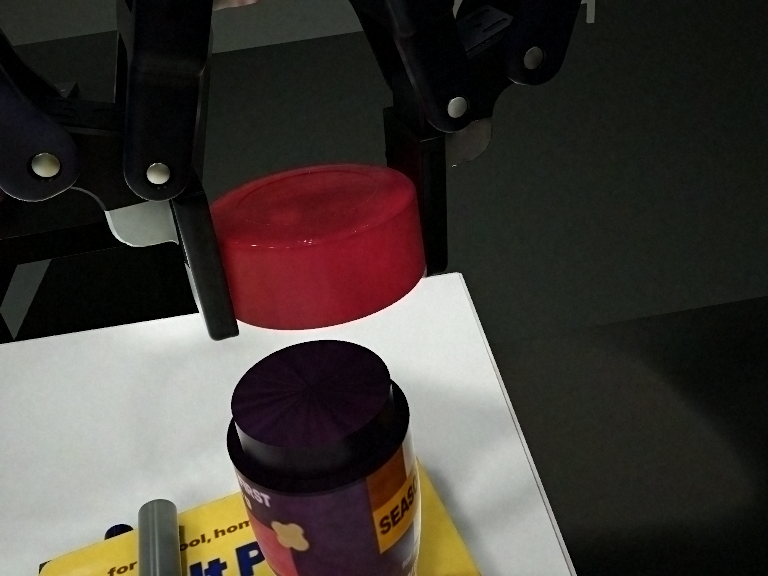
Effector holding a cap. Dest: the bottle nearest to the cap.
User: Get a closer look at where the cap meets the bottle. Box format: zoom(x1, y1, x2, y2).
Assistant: zoom(120, 146, 550, 576)
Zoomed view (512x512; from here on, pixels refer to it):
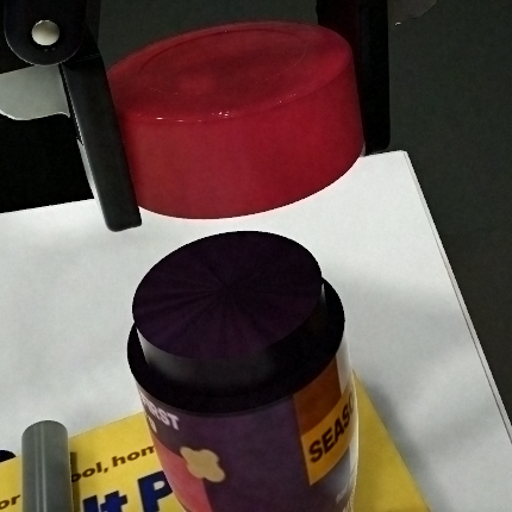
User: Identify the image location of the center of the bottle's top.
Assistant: (227, 289)
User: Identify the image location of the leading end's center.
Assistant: (242, 155)
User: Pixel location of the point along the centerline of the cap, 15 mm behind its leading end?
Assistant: (228, 86)
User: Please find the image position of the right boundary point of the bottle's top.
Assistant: (321, 268)
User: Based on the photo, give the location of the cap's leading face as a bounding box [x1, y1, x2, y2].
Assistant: [119, 103, 364, 220]
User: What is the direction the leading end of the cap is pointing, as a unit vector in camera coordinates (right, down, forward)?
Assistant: [0.14, 0.88, 0.46]
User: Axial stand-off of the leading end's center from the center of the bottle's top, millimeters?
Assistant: 32.1 mm
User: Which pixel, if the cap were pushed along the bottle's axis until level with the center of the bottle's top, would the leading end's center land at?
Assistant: (265, 276)
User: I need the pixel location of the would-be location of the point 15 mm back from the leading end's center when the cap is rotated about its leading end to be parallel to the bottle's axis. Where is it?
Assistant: (229, 89)
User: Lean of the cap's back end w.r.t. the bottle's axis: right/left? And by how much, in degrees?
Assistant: 0°
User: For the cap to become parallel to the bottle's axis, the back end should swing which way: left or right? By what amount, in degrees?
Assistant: 0°
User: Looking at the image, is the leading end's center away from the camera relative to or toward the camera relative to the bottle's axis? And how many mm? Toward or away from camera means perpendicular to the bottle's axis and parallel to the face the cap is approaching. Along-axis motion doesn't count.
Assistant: 1.4 mm away
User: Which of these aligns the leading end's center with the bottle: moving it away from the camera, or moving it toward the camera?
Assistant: Toward
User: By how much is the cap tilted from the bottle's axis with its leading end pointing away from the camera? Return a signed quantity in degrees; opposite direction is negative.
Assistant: -5
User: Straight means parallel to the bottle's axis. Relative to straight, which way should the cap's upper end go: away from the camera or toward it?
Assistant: Its upper end should go toward the camera.
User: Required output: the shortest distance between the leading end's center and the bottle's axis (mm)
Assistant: 8.8
